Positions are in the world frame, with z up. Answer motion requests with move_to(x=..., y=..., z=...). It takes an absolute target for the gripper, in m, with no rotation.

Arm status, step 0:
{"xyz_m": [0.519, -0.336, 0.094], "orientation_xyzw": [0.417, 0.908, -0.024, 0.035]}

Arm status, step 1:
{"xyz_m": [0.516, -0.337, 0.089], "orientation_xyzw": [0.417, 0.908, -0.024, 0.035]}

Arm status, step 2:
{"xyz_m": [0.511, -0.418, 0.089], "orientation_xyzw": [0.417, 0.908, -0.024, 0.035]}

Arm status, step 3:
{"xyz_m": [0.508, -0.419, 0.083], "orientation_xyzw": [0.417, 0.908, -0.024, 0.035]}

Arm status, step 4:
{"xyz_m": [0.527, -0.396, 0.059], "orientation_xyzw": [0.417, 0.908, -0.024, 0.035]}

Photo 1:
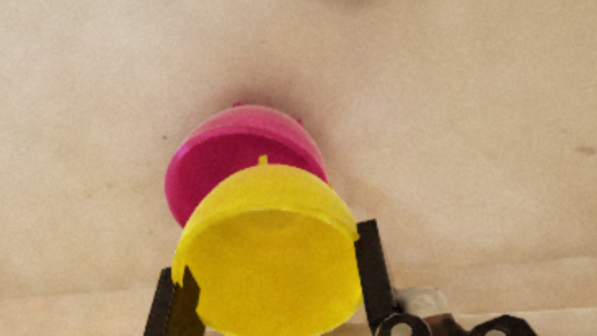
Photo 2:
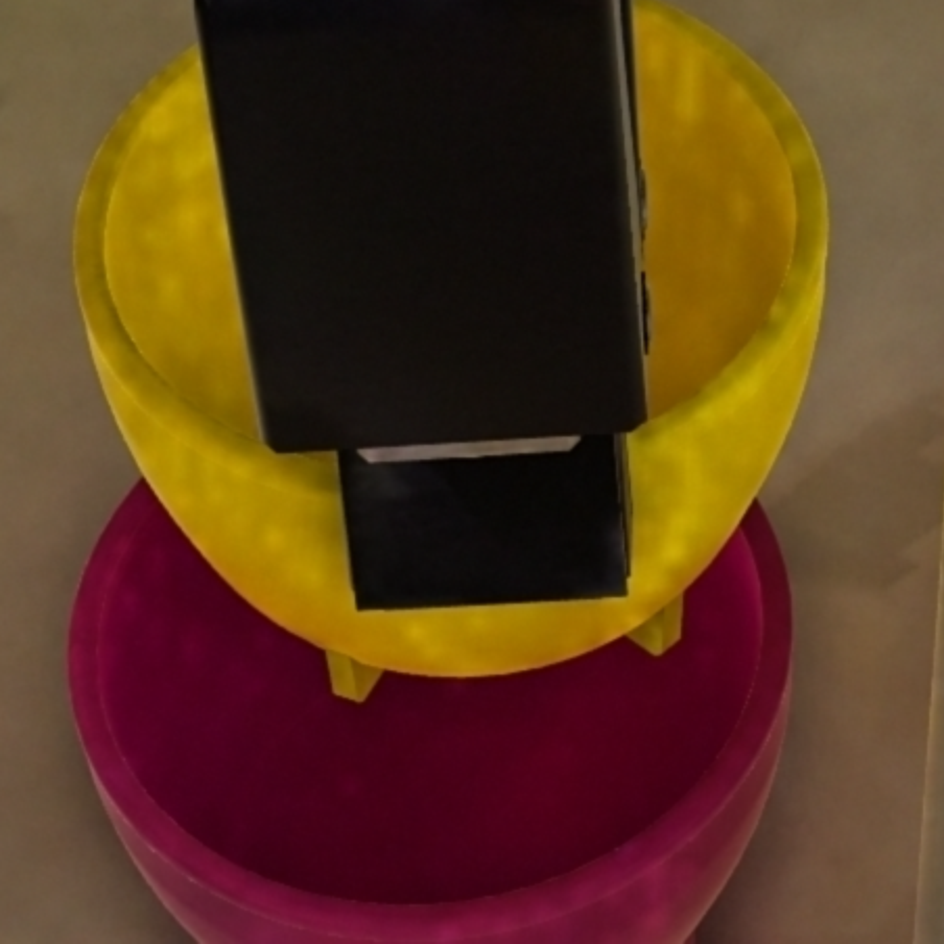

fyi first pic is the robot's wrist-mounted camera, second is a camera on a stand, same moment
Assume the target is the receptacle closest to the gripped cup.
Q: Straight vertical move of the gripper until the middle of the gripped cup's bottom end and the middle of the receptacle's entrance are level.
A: move_to(x=0.527, y=-0.396, z=0.057)
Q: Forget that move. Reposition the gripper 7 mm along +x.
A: move_to(x=0.534, y=-0.396, z=0.059)
